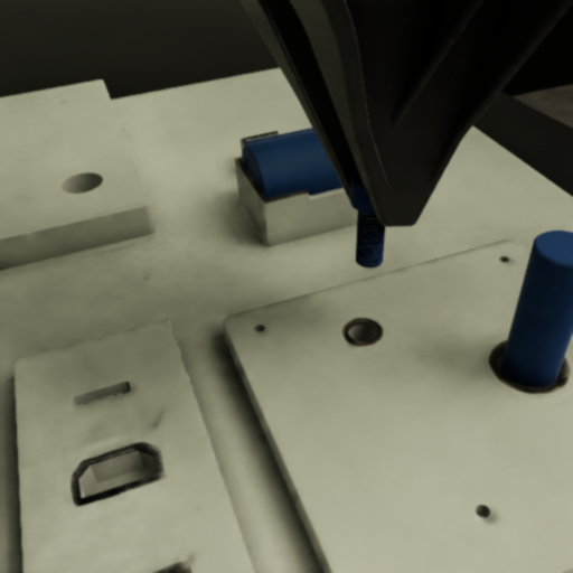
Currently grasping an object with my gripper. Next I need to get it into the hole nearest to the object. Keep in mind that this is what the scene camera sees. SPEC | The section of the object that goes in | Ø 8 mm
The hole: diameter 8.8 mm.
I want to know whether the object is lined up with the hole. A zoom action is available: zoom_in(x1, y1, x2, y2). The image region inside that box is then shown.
zoom_in(280, 160, 500, 380)
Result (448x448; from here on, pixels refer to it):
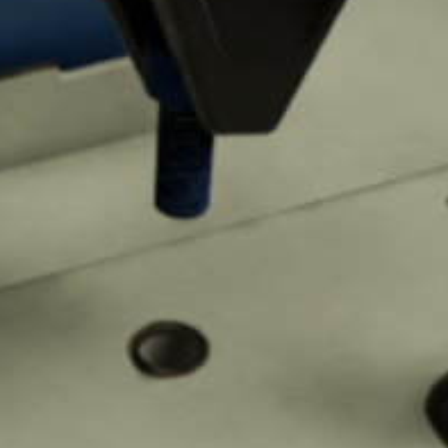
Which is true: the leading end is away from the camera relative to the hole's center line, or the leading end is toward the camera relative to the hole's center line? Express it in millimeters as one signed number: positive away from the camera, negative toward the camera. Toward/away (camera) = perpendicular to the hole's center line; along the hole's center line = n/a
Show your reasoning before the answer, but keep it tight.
Leading end at (181, 205), hole at (168, 349)
Gap along the axis ≈ 23.2 mm
Pushed straight in, it lands at (178, 324)
Its miss has a component of 25.1 px away from the camera
Scale that way ≈ 4.33 px/mm
Offset = 25.1 / 4.33 = 5.8 mm
So: 5.8
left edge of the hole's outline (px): (138, 348)
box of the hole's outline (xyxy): [139, 329, 197, 369]
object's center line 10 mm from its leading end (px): (184, 147)
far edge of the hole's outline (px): (168, 329)
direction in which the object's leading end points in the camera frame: [0.03, 0.79, 0.61]
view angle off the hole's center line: 47 degrees
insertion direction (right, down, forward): [0.06, 0.78, 0.62]
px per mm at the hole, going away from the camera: 4.4
